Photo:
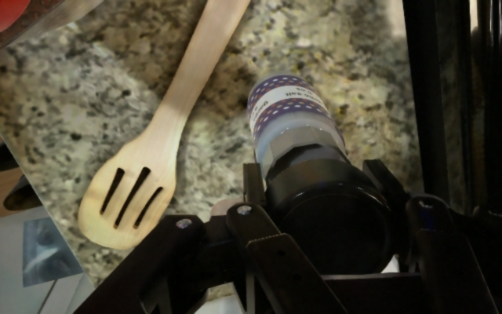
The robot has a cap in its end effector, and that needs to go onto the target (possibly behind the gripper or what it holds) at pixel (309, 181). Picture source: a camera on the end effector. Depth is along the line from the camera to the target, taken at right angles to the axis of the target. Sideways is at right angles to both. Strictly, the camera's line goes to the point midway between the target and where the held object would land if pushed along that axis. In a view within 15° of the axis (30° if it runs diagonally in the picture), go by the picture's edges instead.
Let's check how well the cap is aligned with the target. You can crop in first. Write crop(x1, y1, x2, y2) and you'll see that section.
crop(210, 30, 440, 260)
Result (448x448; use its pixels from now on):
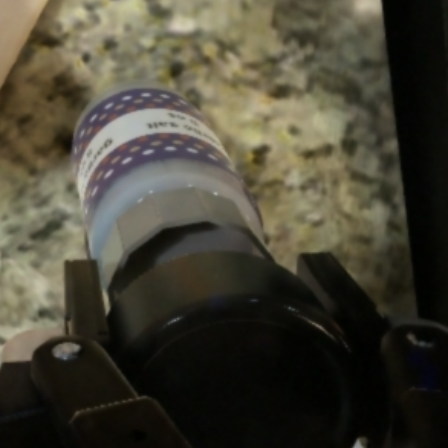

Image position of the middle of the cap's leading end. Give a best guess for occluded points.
(211, 353)

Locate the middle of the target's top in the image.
(193, 294)

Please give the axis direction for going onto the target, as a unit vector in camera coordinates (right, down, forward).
[-0.05, -0.44, 0.90]

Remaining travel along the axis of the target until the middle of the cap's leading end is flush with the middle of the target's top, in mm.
28 mm

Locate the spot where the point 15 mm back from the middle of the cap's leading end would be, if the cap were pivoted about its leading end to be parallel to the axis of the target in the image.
(228, 400)

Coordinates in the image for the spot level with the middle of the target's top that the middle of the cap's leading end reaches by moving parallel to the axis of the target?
(186, 284)

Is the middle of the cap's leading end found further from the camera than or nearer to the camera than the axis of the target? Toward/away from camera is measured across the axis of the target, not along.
nearer

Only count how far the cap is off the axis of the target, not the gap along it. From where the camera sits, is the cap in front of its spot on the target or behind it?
in front

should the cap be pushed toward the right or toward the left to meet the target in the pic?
toward the right

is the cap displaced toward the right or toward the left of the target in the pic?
toward the left

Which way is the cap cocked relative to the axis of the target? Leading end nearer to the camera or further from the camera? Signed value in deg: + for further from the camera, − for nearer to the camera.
3
